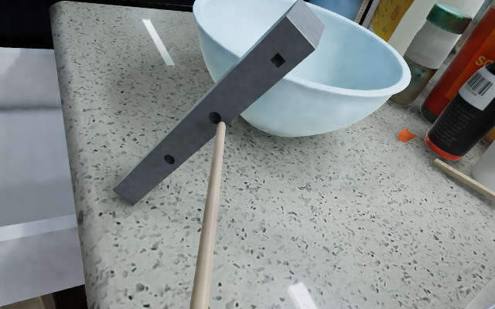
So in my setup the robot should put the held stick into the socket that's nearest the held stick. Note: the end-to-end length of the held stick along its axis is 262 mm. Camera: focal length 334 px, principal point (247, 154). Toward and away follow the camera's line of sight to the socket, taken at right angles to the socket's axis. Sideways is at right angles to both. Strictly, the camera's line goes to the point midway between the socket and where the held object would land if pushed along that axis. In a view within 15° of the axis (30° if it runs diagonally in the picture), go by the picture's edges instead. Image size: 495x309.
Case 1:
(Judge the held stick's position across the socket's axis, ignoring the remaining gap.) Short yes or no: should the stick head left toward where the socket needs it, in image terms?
Yes
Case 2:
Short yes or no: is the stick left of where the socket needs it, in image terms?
No
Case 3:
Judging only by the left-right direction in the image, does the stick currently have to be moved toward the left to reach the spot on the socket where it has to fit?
Yes
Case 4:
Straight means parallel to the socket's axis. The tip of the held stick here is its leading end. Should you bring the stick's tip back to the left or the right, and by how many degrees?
The right, 21°
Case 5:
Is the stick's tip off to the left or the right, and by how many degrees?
The left, 21°
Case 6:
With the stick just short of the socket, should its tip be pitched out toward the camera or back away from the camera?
Back away from the camera
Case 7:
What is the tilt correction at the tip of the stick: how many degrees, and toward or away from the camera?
11° away from the camera
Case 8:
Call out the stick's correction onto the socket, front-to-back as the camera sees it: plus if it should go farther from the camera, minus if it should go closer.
+3.6 mm
